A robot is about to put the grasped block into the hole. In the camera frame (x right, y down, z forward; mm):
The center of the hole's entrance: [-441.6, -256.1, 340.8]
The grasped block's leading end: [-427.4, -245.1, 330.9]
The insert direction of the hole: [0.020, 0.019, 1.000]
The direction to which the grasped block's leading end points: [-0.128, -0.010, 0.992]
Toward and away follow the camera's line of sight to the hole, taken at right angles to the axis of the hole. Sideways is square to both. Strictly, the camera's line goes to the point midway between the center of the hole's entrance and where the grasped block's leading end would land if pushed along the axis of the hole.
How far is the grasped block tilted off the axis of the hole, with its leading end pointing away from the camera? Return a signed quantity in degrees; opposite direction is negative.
8

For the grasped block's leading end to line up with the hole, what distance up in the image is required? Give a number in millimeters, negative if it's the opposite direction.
2

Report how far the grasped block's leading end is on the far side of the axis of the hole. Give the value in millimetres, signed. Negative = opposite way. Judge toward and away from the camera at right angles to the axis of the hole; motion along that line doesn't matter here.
-18
